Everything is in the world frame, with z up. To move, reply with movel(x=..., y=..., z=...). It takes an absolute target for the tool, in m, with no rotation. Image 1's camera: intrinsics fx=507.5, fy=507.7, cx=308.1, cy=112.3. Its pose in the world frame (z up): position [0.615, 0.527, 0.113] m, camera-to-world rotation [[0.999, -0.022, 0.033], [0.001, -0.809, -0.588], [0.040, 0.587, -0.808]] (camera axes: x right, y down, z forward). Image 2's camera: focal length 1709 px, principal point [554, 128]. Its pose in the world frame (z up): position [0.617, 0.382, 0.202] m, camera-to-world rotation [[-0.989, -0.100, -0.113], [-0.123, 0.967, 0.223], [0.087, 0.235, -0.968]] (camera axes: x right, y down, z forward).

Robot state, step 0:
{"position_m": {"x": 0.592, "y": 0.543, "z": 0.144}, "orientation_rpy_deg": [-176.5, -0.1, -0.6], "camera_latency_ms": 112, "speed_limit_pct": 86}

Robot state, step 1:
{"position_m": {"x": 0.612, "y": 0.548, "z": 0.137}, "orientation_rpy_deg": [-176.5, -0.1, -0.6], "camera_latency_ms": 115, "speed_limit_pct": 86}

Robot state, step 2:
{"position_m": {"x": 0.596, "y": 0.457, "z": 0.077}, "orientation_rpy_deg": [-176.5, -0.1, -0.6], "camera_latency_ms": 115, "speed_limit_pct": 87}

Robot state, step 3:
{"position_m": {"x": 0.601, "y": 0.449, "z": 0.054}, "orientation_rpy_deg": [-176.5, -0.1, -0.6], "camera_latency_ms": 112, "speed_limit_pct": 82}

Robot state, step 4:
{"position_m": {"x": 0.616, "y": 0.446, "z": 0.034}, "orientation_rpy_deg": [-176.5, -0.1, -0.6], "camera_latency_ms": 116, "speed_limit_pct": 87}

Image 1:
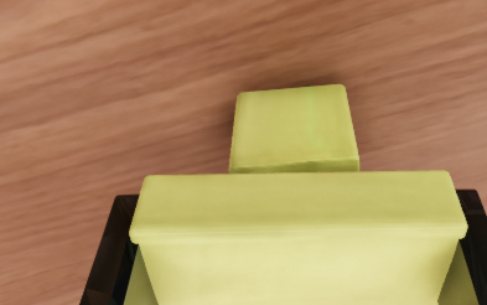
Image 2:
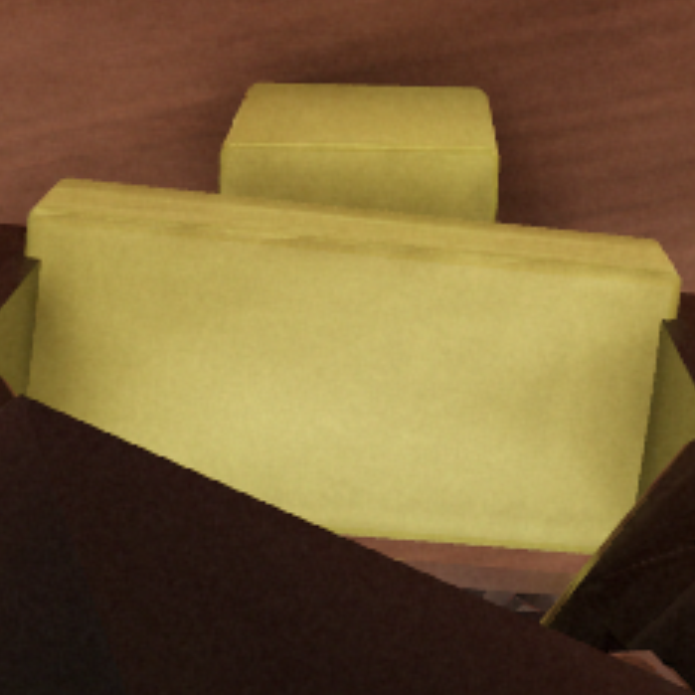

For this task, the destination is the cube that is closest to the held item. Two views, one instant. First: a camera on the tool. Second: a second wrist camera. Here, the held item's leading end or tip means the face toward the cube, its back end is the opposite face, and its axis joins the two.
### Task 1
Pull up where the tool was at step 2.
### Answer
{"x": 0.596, "y": 0.457, "z": 0.077}
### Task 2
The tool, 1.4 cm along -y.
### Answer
movel(x=0.616, y=0.432, z=0.034)
